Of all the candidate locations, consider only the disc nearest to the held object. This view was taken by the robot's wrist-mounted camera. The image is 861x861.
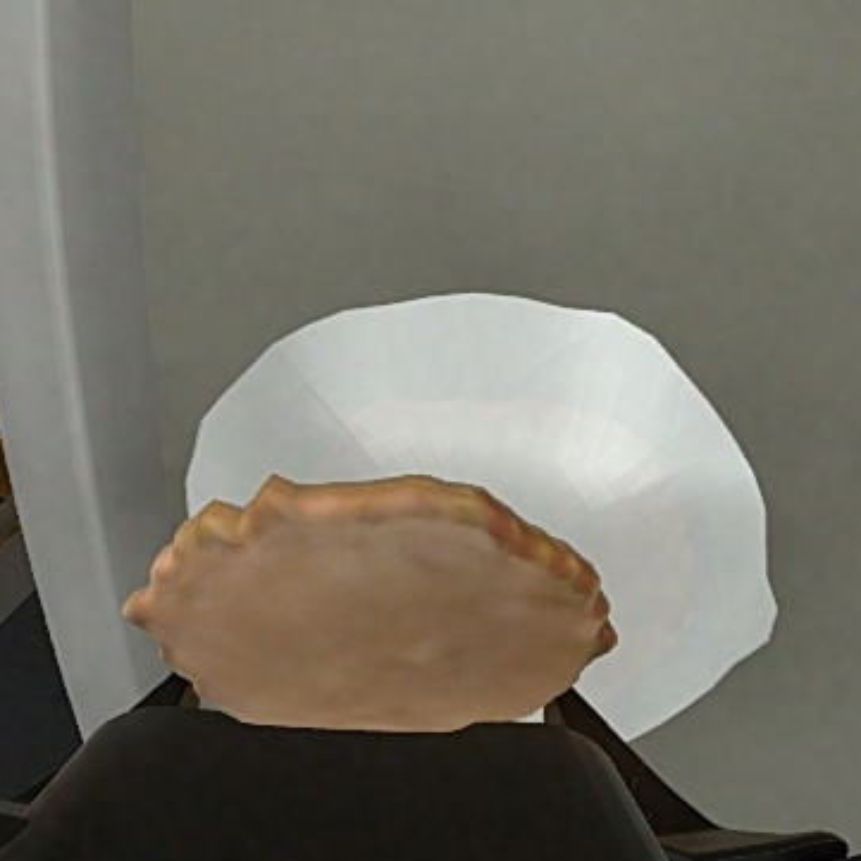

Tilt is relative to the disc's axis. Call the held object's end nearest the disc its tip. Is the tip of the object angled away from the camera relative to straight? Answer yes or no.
no

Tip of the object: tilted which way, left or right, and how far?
16° to the left

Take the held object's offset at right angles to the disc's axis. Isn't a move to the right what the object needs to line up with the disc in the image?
Yes

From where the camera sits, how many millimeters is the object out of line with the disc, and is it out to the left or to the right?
17.0 mm, to the left

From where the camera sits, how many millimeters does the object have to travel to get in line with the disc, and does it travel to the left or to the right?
17.0 mm, to the right
